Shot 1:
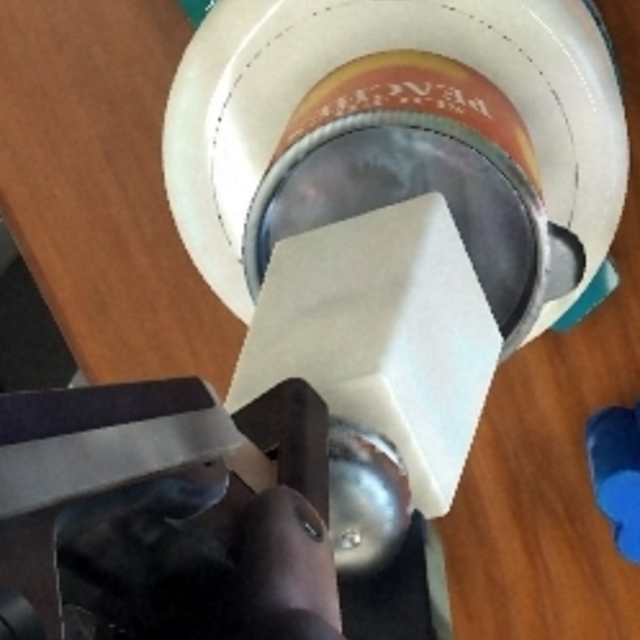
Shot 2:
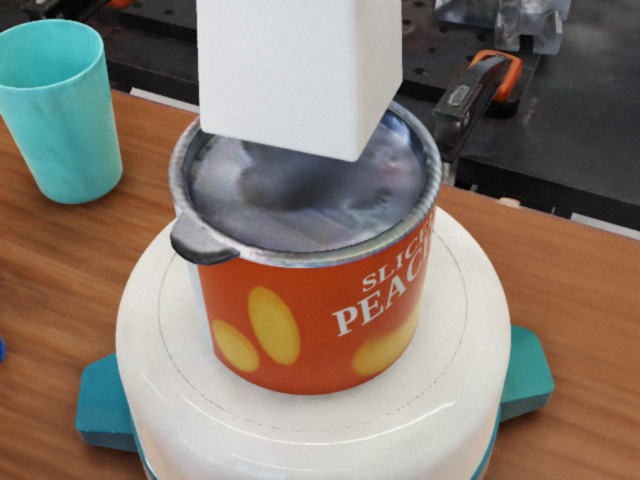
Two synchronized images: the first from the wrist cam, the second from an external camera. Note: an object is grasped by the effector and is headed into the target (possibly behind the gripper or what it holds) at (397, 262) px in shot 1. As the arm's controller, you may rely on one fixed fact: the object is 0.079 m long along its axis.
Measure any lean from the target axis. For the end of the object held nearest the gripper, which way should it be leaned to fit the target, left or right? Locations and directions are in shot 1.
right
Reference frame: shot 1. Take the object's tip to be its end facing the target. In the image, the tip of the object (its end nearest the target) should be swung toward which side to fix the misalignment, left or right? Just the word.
left
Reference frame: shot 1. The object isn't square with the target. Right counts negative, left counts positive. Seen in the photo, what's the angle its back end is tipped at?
4°
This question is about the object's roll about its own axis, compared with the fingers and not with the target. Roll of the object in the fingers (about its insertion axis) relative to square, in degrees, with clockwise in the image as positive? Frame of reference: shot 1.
14°
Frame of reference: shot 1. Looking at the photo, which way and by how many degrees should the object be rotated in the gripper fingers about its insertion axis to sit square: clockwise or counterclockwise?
counterclockwise, 14°
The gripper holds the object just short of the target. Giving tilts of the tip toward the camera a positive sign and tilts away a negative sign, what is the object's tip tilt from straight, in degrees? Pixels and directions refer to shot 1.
+5°
